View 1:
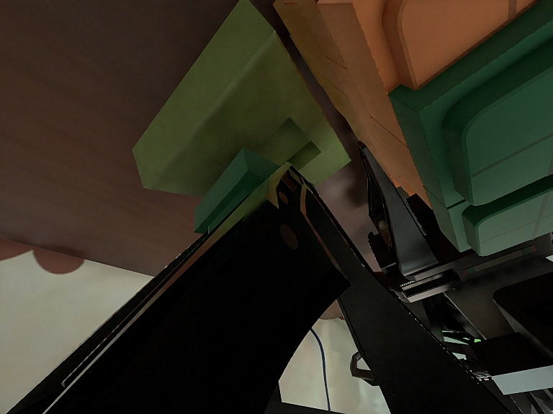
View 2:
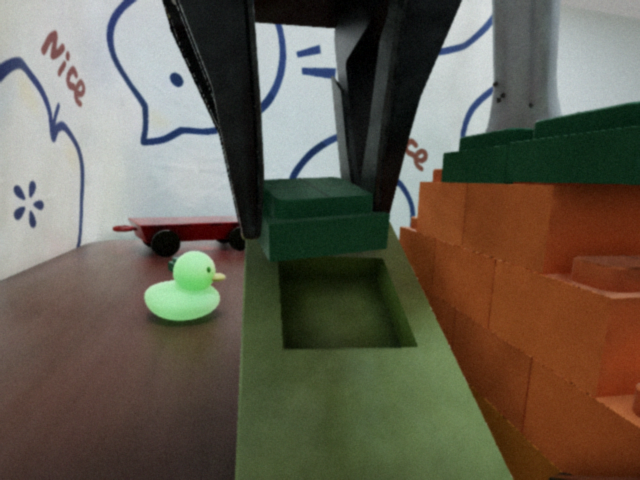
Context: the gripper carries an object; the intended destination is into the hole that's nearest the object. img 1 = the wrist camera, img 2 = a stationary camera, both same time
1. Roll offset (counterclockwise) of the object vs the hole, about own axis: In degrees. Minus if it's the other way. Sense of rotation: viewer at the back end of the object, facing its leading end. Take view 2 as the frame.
11
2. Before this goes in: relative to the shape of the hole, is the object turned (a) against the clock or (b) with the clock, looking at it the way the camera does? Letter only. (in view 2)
a
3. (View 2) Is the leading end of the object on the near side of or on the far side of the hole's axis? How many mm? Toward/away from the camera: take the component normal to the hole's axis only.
Far side, 10 mm
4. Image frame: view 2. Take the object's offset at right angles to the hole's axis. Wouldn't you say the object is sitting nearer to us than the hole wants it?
No
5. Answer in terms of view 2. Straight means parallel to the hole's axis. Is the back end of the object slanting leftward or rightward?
It slants leftward.
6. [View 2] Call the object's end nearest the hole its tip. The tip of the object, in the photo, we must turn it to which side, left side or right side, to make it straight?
left
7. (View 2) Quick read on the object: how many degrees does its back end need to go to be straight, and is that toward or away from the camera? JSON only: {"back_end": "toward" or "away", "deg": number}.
{"back_end": "toward", "deg": 16}
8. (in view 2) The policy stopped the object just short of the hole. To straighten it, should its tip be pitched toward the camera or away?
Its tip should be pitched away from the camera.
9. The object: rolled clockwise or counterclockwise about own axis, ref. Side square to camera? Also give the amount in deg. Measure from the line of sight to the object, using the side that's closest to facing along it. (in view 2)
Counterclockwise, 19 degrees
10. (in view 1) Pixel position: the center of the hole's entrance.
(275, 166)
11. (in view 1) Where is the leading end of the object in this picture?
(255, 196)
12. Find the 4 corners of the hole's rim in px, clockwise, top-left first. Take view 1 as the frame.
(219, 183), (289, 116), (321, 152), (267, 195)
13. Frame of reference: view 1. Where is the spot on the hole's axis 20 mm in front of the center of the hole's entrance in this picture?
(299, 204)
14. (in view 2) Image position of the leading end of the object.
(311, 235)
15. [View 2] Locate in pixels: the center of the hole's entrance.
(341, 296)
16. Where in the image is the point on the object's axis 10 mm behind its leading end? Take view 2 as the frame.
(312, 200)
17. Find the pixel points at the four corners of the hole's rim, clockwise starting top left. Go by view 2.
(277, 254), (382, 258), (418, 347), (283, 349)
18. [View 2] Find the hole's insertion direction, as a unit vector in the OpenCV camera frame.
[-0.16, 0.78, 0.60]
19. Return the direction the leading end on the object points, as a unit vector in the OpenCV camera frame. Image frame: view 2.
[-0.03, 0.94, 0.34]
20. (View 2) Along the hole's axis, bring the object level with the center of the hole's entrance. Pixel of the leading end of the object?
(306, 265)
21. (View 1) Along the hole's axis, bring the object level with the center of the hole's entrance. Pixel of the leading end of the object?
(242, 171)
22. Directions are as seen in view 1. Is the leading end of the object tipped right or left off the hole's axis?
Right
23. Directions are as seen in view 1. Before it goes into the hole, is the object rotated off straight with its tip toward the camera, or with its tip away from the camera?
It's rotated with its tip away from the camera.
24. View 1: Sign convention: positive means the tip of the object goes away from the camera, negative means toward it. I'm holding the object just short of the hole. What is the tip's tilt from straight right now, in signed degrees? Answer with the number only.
15
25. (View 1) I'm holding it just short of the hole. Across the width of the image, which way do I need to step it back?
To the right.
